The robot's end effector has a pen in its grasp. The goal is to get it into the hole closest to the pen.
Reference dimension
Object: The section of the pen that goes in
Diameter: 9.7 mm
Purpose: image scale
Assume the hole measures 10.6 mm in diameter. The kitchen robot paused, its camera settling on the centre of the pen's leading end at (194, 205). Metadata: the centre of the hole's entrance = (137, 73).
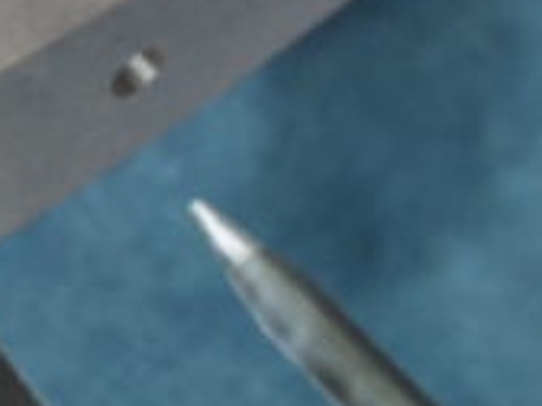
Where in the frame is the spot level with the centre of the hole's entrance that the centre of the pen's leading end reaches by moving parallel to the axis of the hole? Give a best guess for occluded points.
(108, 111)
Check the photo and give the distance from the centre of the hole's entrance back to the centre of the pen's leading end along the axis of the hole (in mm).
21
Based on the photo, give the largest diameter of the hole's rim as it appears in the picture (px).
68
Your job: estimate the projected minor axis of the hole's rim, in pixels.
29
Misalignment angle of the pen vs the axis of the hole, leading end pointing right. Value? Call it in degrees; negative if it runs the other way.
0
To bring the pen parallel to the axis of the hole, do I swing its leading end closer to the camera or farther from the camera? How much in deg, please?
6° closer
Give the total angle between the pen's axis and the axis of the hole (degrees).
6
